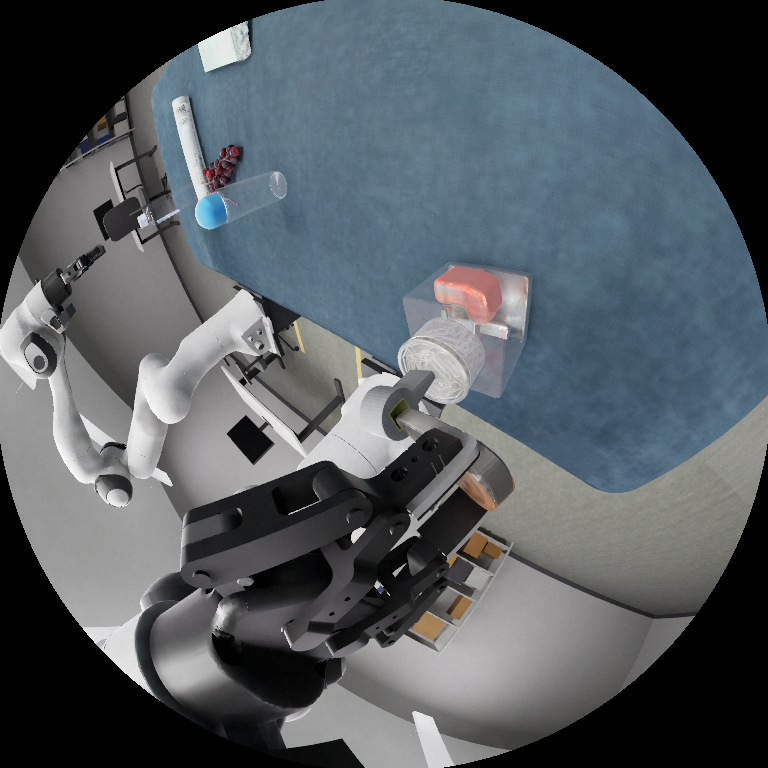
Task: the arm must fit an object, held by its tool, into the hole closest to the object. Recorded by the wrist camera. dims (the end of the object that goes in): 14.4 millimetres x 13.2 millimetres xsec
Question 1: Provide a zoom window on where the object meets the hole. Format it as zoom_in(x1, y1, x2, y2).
zoom_in(380, 380, 480, 480)
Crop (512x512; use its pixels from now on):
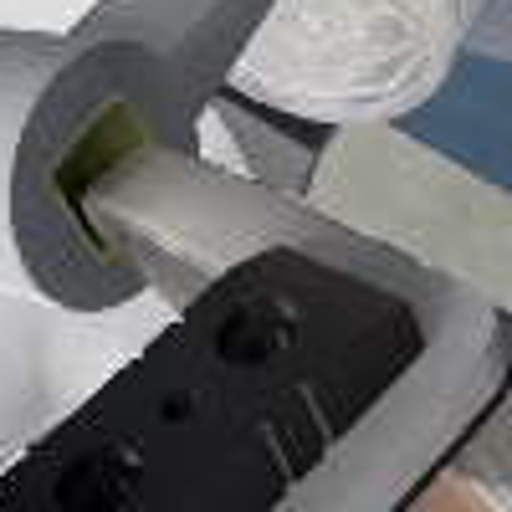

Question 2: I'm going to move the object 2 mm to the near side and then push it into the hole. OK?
No. That move goes the wrong way. Tilt the object's rear end 16° toward the top of the picture and 12° to the far side, pivoting on its leading end. Move the object 2 mm to the far side. Then push it straight in.
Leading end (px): (118, 178)
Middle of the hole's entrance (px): (111, 178)
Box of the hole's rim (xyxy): [49, 92, 168, 263]
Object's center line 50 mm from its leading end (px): (366, 372)
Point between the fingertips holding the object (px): (435, 498)
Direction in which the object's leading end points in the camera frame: [-0.43, -0.29, 0.86]
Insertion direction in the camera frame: [-0.67, -0.07, 0.74]
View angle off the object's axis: 38°
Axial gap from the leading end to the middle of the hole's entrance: 3 mm
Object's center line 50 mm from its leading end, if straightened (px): (469, 248)
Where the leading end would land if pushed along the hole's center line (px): (99, 174)
